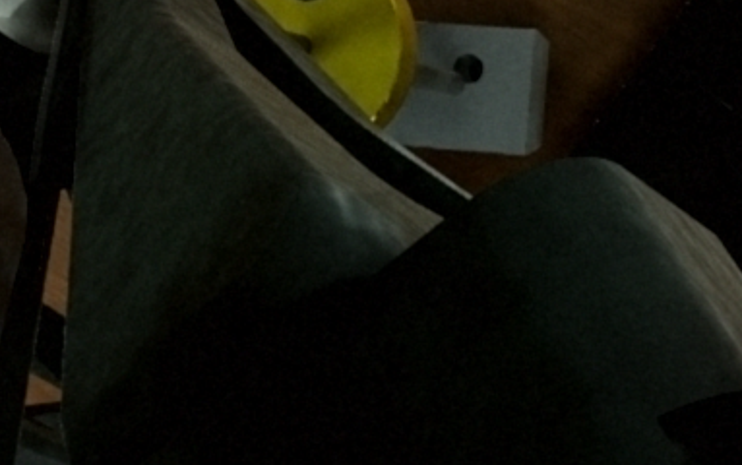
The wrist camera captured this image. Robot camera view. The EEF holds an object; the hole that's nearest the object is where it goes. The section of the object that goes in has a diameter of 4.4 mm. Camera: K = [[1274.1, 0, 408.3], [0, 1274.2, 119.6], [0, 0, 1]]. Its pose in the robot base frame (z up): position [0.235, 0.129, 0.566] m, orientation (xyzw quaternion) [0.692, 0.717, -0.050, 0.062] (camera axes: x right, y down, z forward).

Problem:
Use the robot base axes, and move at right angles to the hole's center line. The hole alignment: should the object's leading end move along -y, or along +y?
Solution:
+y

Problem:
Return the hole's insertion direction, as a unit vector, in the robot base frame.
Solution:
[0.00, 0.00, -1.00]

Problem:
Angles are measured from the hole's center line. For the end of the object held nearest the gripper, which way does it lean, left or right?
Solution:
left

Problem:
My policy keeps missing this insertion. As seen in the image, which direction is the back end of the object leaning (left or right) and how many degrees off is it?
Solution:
Left, 13 degrees

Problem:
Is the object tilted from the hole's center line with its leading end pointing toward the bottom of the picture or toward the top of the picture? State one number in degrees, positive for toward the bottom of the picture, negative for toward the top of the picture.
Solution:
4

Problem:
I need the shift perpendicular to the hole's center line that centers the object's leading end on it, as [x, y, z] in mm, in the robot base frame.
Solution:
[-3.4, 1.1, 0.0]

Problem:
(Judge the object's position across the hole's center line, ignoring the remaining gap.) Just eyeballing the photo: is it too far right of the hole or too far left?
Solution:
It's too far left.

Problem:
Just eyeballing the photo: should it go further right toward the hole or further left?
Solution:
It should go further right.

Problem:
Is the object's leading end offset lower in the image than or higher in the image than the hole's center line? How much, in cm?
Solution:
Lower, 0.33 cm

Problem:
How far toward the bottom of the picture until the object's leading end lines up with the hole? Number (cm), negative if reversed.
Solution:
-0.33

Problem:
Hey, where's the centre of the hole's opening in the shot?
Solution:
(468, 68)

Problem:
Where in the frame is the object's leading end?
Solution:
(460, 86)

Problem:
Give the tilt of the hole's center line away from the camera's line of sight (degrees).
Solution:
7 degrees

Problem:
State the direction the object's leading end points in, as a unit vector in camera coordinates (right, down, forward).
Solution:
[0.38, 0.06, 0.92]

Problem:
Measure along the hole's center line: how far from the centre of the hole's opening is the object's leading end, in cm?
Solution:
Can't tell exactly from nearly end-on: roughly 0.00 to 1.20 cm. A look from the side would help.

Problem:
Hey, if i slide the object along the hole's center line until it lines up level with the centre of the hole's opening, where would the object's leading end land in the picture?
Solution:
(461, 86)

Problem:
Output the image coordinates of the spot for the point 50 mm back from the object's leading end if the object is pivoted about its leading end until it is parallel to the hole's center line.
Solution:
(420, 82)
